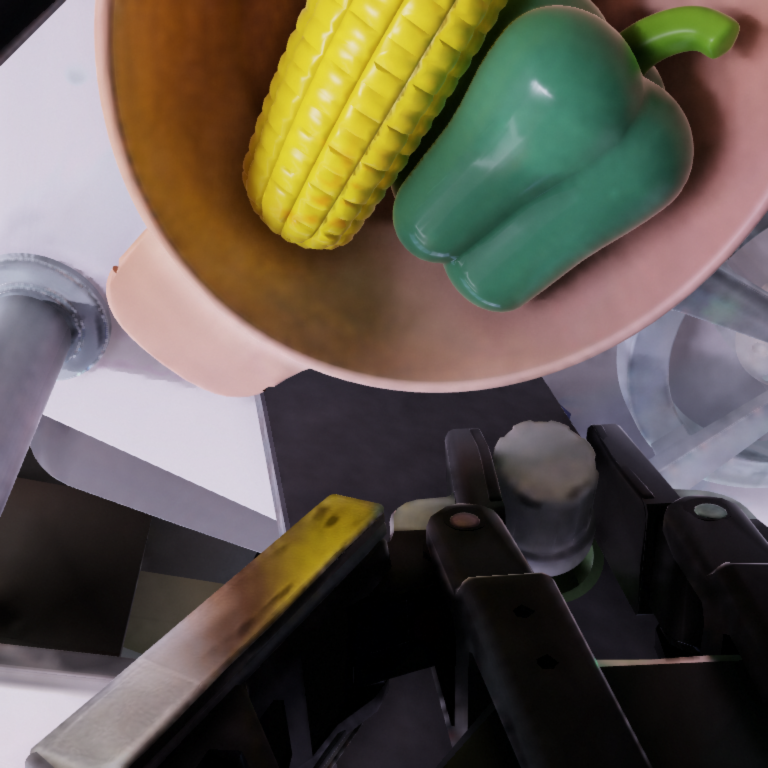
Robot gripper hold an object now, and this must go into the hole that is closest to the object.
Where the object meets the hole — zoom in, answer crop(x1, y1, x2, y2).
crop(420, 380, 710, 670)
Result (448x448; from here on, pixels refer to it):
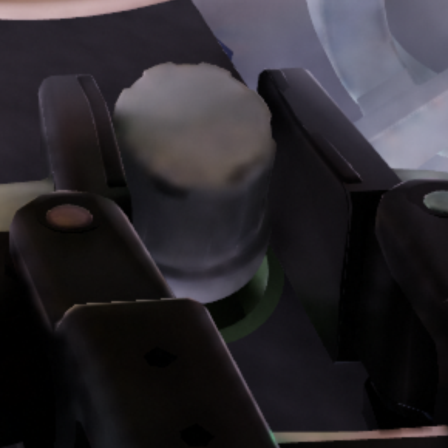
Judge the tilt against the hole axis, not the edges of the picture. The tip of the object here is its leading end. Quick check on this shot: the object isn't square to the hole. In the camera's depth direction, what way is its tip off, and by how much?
Away from the camera, 16°
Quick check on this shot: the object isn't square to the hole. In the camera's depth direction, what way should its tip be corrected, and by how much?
Toward the camera, 16°
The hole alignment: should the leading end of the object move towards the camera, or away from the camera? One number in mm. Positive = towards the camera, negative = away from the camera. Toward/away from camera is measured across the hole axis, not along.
0
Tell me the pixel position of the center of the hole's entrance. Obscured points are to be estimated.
(168, 251)
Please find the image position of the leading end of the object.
(175, 220)
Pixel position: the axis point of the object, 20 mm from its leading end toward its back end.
(191, 144)
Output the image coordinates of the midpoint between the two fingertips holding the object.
(168, 133)
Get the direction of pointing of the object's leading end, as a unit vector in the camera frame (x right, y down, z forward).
[0.05, 0.61, 0.79]
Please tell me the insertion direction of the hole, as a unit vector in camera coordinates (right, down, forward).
[-0.04, 0.79, 0.61]
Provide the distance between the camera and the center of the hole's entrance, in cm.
18.0 cm
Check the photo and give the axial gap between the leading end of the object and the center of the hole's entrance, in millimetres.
6 mm
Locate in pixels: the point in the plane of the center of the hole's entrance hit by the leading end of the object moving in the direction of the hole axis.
(169, 251)
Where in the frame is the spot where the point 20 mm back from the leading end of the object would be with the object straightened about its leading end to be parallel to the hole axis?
(199, 112)
